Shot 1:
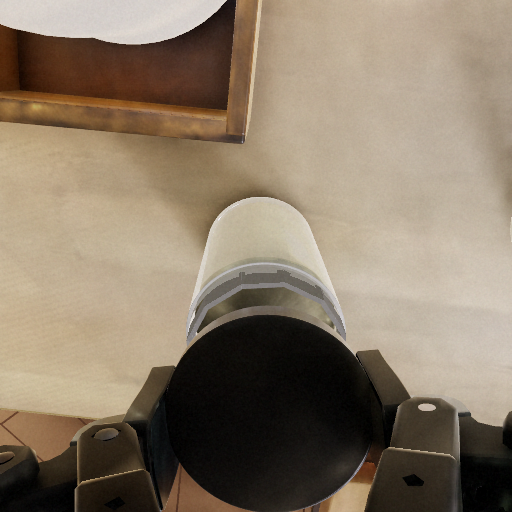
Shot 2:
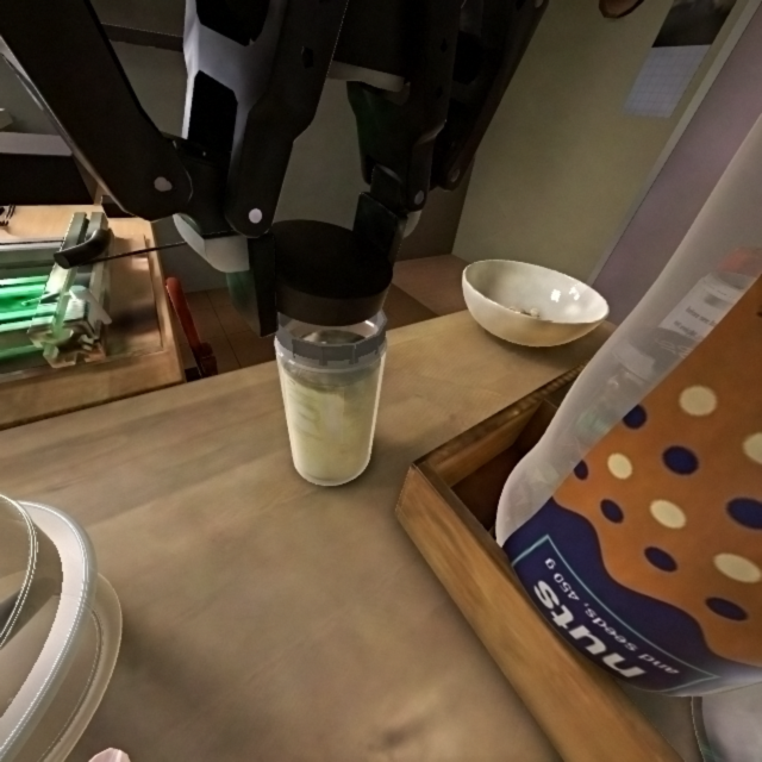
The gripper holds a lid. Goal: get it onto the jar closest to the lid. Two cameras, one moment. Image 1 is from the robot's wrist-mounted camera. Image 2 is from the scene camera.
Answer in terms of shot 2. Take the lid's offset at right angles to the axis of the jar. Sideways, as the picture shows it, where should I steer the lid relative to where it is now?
Further right
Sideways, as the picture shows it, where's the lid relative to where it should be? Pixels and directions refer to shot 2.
Too far left
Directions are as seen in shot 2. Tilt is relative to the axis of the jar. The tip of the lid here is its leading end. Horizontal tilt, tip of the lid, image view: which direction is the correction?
Right
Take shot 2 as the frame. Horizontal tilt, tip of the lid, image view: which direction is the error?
Left
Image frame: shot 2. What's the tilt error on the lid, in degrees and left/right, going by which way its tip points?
8.1° left
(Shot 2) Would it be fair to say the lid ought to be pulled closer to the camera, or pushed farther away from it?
pulled
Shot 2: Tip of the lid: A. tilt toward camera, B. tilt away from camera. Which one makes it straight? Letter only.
A
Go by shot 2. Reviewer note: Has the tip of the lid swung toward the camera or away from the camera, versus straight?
The tip has swung 11.8° away from the camera.
